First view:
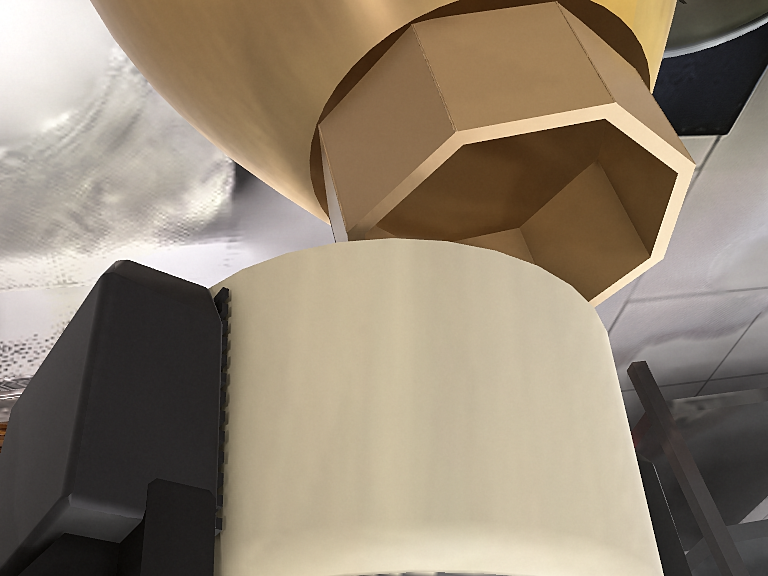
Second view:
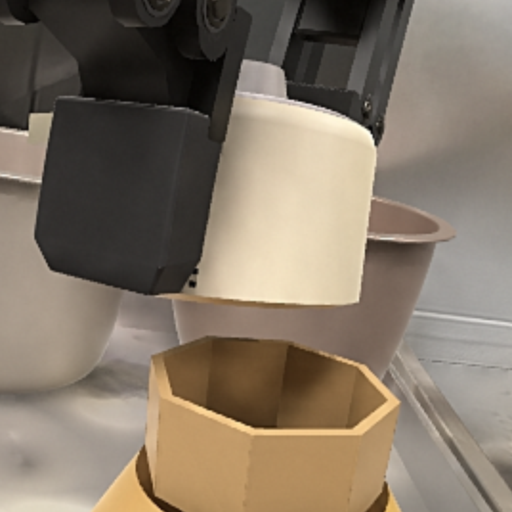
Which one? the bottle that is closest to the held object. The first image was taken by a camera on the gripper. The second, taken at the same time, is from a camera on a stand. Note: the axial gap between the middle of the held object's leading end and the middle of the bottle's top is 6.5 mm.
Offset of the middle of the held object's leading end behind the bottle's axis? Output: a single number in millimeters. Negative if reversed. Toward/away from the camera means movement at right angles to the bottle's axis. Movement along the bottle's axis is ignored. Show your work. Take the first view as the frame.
The first view: leading end at (384, 371), bottle at (518, 247)
The second view: leading end at (222, 294), bottle at (273, 379)
Let g be the gap along the axis, d the offset away from the first view's camera, and s the offset to the right in the first view
s ≈ -14.2 mm
In the first view it looks 5.3 mm out along the axis: 0.81 g + 0.59 d + 0.07 s = 5.3
In the second view it looks -8.6 mm across the axis (right is positive): -0.87 d + 0.5 s = -8.6
Solving: g = 6.5 mm, d = 1.7 mm
Answer: 1.7
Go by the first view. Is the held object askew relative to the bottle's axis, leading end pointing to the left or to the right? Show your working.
Leading end at (384, 371)
10 mm back along its center line: (389, 481)
If it were straight, that would be at (412, 478)
The difference has a component of 22.4 px to the left
At about 12.9 px/mm, that's 22.4 / 12.9 = 1.7 mm
Its rear end leans asin(1.7 / 10) = 10° that way, so its leading end points to the right
Answer: Right
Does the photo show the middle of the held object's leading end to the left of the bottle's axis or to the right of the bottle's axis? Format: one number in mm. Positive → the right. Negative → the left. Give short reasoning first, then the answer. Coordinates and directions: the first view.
Leading end at (384, 371), bottle at (518, 247)
Gap along the axis ≈ 6.5 mm
Pushed straight on, it lands at (368, 311)
Its miss has a component of 163.3 px to the left
Scale that way ≈ 11.52 px/mm
Offset = 163.3 / 11.52 = 14.2 mm
Answer: -14.2
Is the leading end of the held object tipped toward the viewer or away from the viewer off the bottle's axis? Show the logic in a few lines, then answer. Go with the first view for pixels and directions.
If it were straight, the held object would be seen about 59° from end-on
It's seen about 57° from end-on
Its rear end leans 59 - 57 = 2° toward the viewer, so its leading end points away from the viewer
Answer: Away
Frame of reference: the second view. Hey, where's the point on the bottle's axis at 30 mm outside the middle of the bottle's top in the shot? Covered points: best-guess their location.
(315, 131)
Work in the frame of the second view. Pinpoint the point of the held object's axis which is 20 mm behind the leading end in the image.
(241, 145)
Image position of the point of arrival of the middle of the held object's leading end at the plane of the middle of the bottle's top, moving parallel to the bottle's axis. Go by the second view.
(216, 339)
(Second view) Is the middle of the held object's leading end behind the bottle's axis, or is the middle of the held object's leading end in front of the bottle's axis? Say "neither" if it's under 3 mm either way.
Behind
